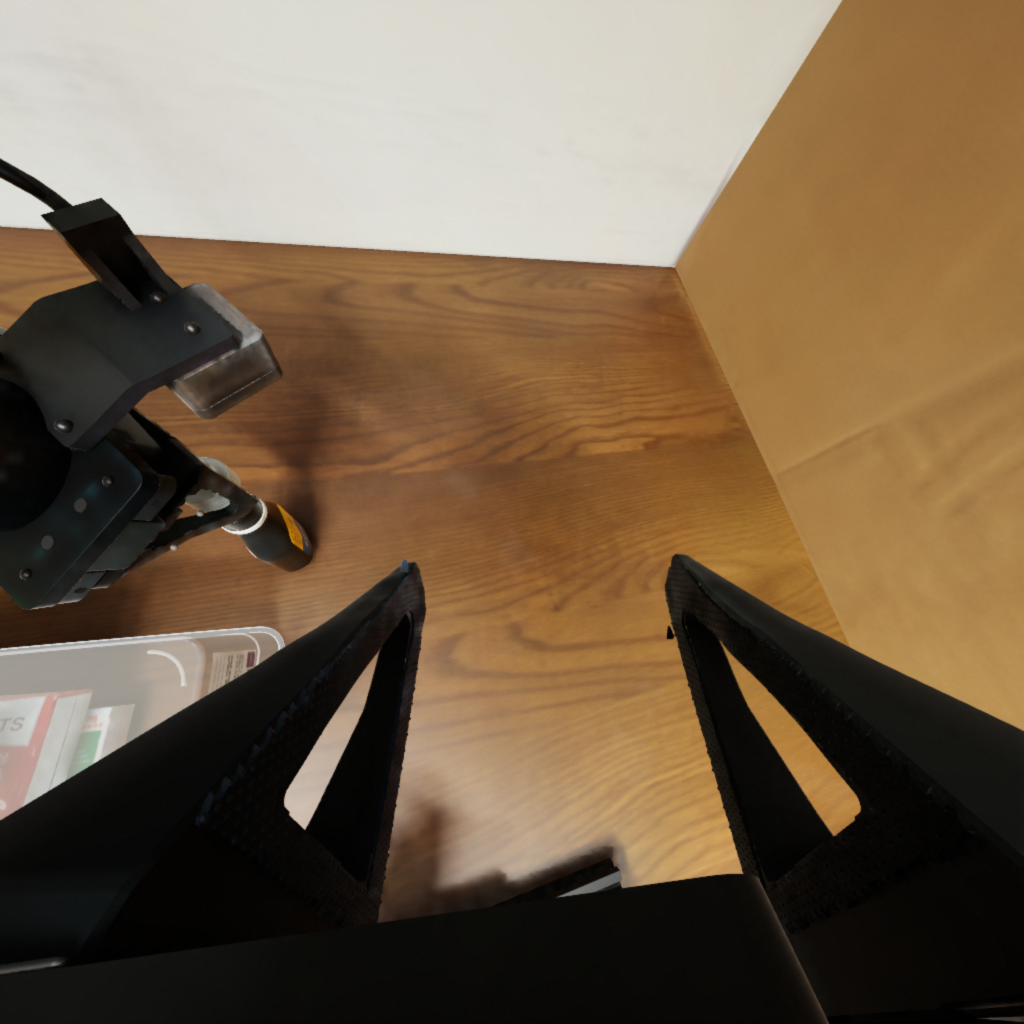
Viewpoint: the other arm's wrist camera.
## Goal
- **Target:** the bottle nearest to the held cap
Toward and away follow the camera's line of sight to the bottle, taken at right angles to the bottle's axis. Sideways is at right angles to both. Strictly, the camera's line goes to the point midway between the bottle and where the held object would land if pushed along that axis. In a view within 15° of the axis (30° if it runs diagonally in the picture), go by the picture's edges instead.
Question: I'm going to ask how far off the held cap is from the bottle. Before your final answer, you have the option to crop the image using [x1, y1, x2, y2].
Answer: [160, 410, 290, 540]
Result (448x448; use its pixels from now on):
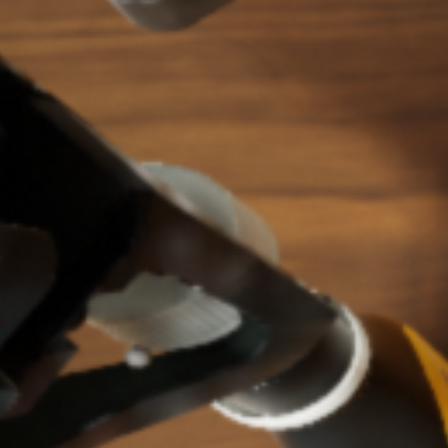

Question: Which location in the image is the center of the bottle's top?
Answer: (247, 332)

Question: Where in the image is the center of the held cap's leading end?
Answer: (182, 271)

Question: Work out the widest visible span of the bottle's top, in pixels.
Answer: 147

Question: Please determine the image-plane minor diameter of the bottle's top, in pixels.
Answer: 112

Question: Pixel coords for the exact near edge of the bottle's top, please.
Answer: (298, 367)

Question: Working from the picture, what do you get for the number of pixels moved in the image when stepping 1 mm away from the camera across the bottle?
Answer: 4.9

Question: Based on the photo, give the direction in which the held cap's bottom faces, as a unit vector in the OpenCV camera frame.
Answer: [-0.19, 0.34, 0.92]

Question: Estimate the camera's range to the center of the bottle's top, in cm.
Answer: 31.1 cm

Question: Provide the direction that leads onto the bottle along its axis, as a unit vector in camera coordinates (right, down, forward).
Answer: [-0.20, 0.34, 0.92]

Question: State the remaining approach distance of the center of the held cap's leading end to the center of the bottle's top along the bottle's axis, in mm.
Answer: 26.6 mm

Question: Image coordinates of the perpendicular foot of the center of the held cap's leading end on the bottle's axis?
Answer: (169, 280)

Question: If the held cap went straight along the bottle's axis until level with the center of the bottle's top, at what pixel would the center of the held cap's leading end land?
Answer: (258, 324)
